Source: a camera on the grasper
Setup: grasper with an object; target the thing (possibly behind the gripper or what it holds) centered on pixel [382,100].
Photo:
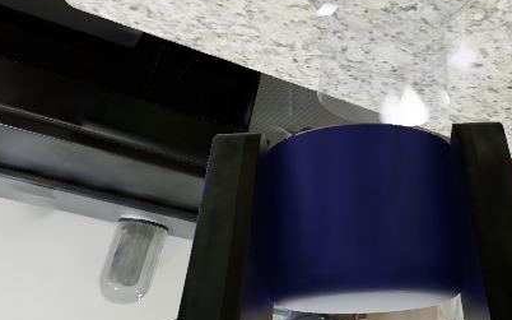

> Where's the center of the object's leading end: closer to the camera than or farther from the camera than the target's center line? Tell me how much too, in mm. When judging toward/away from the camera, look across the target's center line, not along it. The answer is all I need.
6.2 mm closer
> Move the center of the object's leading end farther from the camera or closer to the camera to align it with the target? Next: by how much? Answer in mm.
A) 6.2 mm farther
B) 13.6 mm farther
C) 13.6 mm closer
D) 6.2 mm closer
A
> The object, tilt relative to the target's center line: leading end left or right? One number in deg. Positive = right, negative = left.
-8
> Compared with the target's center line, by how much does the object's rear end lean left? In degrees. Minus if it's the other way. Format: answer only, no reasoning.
-8
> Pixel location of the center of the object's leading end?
(358, 159)
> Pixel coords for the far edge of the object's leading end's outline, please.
(357, 187)
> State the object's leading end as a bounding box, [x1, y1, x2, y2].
[264, 121, 451, 188]
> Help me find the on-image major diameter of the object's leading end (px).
187
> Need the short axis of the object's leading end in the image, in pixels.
66
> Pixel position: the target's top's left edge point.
(316, 94)
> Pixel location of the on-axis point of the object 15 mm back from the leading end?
(363, 262)
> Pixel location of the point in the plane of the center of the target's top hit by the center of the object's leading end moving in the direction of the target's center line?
(364, 83)
